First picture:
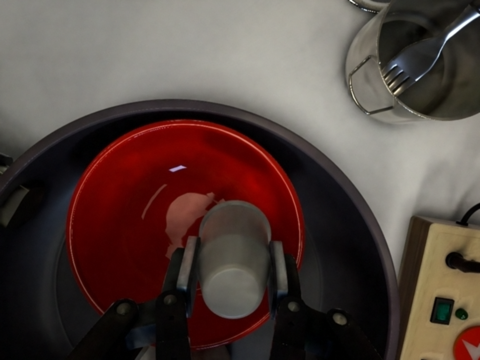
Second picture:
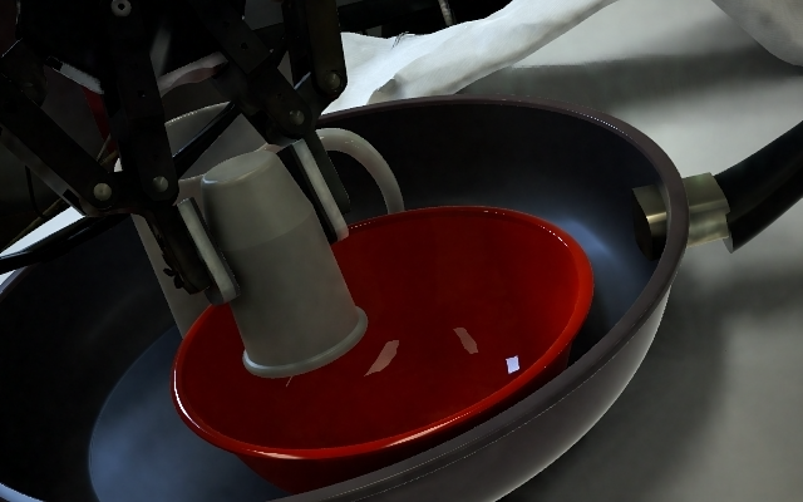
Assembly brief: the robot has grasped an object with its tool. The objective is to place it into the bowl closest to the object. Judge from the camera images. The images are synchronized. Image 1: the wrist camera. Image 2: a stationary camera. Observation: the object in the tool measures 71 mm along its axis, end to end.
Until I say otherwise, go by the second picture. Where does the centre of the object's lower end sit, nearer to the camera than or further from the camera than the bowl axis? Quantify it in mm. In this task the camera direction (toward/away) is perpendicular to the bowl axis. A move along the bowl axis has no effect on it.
20.0 mm nearer
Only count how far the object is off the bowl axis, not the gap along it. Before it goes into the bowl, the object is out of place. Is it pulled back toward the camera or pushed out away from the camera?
Pulled back
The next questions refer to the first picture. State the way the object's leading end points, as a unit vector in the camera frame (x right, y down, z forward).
[0.00, -0.22, 0.98]
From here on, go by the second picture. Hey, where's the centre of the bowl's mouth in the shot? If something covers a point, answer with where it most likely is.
(377, 314)
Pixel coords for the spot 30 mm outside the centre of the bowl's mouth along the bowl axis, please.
(355, 246)
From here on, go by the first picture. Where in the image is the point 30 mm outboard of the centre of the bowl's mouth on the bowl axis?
(178, 254)
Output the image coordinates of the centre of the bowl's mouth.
(186, 239)
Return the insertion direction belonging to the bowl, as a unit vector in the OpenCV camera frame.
[-0.02, -0.11, 0.99]
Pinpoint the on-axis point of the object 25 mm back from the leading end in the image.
(234, 250)
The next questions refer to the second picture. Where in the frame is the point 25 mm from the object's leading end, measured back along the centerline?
(283, 283)
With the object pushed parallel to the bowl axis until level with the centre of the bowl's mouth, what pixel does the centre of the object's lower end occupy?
(315, 366)
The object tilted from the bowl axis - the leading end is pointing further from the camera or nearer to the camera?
nearer
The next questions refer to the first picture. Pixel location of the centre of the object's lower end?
(235, 233)
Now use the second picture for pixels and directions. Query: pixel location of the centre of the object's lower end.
(307, 345)
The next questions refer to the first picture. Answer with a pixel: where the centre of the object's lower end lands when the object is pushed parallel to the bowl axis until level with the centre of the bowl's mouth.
(235, 230)
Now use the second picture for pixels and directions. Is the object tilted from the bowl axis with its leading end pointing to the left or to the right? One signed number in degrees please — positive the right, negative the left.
2
